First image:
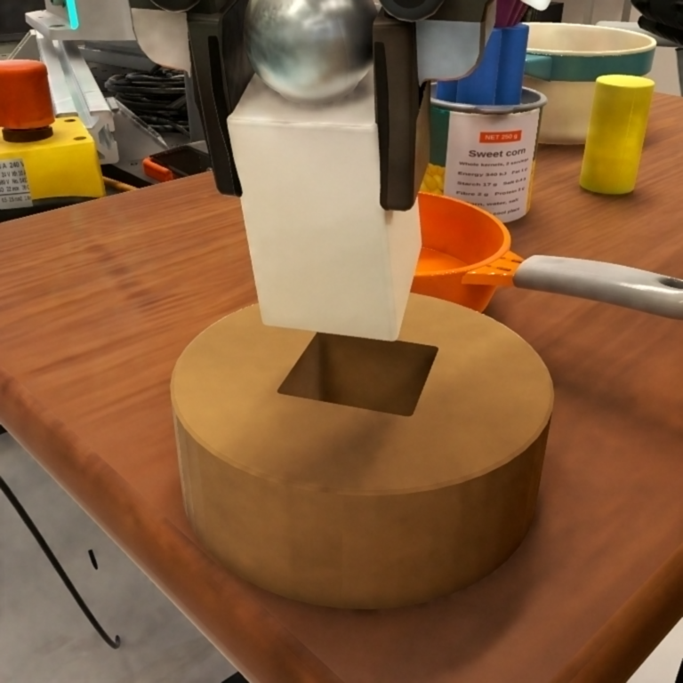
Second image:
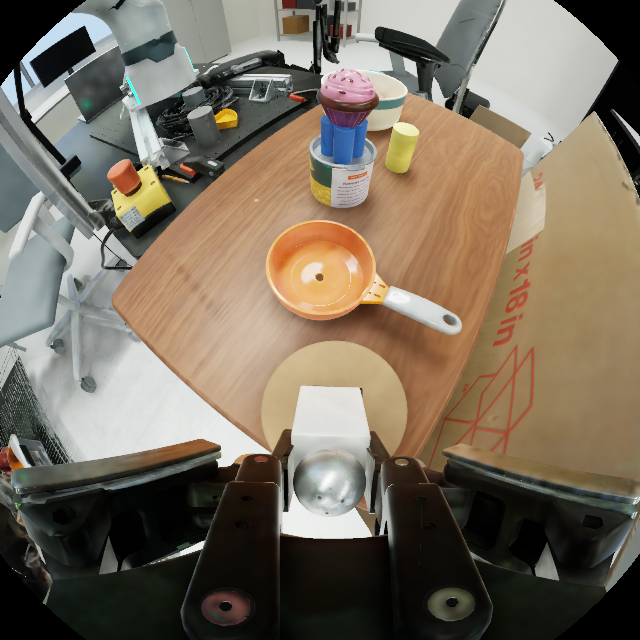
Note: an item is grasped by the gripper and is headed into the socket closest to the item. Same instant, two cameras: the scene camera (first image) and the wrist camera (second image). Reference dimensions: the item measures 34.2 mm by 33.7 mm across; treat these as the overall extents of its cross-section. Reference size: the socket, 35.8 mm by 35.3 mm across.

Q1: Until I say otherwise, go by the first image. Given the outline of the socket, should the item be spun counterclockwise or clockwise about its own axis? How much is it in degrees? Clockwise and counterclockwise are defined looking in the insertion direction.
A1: 2.3° clockwise
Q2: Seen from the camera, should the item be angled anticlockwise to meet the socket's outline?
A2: No
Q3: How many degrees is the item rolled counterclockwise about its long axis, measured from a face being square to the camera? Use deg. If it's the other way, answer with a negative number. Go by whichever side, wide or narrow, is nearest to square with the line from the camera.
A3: -19.0
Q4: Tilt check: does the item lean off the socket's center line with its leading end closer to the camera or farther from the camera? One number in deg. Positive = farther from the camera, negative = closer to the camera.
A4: +20.2
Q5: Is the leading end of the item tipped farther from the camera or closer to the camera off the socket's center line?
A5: Farther
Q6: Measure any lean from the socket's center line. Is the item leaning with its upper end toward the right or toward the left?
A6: Its upper end is leaning toward the left.
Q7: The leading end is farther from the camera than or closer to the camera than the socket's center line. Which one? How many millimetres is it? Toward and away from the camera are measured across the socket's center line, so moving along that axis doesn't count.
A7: 1 mm farther
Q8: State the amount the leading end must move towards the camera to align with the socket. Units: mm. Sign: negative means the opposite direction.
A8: +1
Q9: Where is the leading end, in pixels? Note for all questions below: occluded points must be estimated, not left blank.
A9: (344, 284)
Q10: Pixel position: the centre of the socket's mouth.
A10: (361, 368)
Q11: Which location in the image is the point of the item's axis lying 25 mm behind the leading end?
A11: (334, 207)
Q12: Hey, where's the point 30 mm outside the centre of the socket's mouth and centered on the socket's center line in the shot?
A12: (364, 265)
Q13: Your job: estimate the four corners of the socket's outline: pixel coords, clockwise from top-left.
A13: (319, 328), (439, 346), (411, 417), (275, 392)
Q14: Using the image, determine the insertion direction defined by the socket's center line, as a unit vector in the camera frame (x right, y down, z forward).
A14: [-0.01, 0.87, 0.50]
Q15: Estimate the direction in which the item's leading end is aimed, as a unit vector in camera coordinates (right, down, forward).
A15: [0.09, 0.64, 0.76]
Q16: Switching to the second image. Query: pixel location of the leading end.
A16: (329, 414)
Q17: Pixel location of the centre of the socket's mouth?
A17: (335, 412)
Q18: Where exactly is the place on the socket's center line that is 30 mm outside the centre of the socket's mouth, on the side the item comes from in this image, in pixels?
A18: (338, 413)
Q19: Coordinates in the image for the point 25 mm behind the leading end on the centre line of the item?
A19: (329, 432)
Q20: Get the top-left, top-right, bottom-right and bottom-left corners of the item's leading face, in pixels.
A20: (300, 385), (360, 386), (356, 440), (299, 438)
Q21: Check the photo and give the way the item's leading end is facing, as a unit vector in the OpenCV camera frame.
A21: [0.03, -0.04, 1.00]
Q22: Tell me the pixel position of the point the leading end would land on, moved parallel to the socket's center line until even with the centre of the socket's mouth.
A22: (328, 413)
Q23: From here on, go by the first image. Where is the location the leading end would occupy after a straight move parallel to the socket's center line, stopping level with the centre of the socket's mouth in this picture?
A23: (343, 367)
